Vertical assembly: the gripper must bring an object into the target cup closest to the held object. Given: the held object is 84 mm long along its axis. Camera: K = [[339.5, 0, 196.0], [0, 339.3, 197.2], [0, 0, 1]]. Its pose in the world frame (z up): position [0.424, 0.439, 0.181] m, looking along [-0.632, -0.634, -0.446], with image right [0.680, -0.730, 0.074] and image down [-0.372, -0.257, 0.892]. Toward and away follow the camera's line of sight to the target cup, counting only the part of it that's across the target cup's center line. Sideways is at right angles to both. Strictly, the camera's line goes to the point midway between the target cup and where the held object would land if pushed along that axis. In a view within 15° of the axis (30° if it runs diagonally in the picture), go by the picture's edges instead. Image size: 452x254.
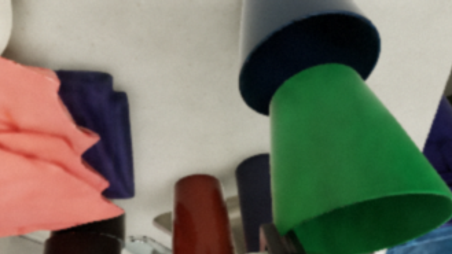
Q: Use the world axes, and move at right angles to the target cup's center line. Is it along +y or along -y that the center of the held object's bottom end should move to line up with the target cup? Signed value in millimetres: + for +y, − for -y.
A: 4.1
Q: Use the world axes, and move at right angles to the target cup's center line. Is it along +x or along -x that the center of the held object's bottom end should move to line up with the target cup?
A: +x
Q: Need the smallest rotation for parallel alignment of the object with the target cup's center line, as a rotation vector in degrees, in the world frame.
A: [0, -2, 0]
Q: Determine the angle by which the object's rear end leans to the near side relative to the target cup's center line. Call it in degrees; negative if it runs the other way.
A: 0.5
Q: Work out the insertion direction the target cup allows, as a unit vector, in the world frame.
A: [0.00, 0.00, -1.00]
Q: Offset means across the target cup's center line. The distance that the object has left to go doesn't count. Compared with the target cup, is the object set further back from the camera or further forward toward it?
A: Further back
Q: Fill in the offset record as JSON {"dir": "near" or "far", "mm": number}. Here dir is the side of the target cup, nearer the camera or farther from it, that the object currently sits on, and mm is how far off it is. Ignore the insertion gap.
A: {"dir": "far", "mm": 4.5}
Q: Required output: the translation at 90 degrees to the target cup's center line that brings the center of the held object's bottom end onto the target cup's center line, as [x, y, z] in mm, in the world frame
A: [2.0, 4.1, 0.0]
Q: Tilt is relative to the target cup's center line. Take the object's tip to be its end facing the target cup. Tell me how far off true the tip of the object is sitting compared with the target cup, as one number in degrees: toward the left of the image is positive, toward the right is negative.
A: 2.0°
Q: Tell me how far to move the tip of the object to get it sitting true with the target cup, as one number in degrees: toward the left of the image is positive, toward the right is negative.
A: -2.0°
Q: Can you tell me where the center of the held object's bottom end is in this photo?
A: x=313, y=99
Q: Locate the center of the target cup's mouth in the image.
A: x=306, y=74
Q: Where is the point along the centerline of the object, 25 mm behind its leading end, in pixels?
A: x=325, y=133
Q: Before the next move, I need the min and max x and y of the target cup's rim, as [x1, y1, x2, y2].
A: [241, 14, 377, 116]
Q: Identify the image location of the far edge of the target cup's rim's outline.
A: x=317, y=111
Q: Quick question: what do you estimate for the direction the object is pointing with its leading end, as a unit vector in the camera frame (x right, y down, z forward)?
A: [-0.10, -0.88, 0.47]
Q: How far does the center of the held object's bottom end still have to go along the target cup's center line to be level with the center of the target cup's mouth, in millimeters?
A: 15.7 mm
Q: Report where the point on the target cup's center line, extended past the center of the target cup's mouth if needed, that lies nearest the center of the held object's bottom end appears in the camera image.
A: x=312, y=94
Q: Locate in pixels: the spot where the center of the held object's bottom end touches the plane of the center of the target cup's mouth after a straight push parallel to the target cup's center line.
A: x=307, y=79
